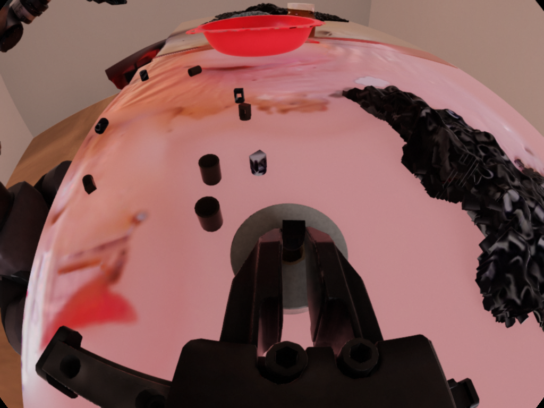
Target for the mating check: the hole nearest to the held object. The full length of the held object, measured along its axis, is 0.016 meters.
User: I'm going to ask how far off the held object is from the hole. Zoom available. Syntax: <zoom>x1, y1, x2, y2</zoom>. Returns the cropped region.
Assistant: <zoom>240, 180, 340, 280</zoom>
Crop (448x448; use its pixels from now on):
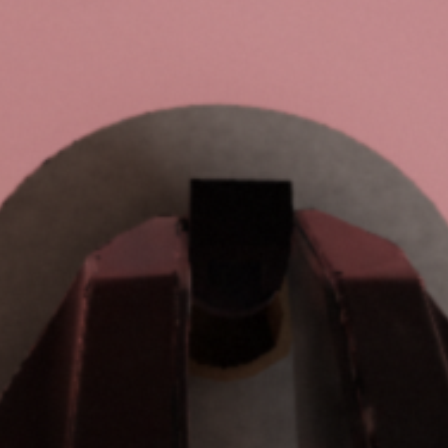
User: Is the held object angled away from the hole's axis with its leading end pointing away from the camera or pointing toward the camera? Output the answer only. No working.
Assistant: Away
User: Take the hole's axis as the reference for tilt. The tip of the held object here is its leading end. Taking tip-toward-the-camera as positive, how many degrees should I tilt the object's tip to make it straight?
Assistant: 8 degrees
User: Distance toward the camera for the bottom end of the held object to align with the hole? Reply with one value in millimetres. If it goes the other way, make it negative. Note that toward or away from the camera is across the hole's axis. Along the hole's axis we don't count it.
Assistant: +2.2
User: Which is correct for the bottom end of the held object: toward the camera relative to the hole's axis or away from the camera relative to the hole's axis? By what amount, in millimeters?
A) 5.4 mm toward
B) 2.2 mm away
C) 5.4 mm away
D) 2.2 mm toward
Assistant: B
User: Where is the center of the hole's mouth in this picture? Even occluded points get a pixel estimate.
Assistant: (223, 313)
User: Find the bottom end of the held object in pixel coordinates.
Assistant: (231, 270)
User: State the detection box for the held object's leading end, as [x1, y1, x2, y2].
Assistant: [179, 223, 282, 319]
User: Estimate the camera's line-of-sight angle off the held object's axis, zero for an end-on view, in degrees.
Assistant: 21
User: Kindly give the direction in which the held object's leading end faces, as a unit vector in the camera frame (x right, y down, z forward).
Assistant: [0.02, 0.49, 0.87]
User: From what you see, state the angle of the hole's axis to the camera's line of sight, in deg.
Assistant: 27
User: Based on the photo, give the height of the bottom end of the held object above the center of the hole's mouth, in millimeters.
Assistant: 6.3
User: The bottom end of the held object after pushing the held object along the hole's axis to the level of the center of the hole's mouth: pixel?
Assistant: (228, 296)
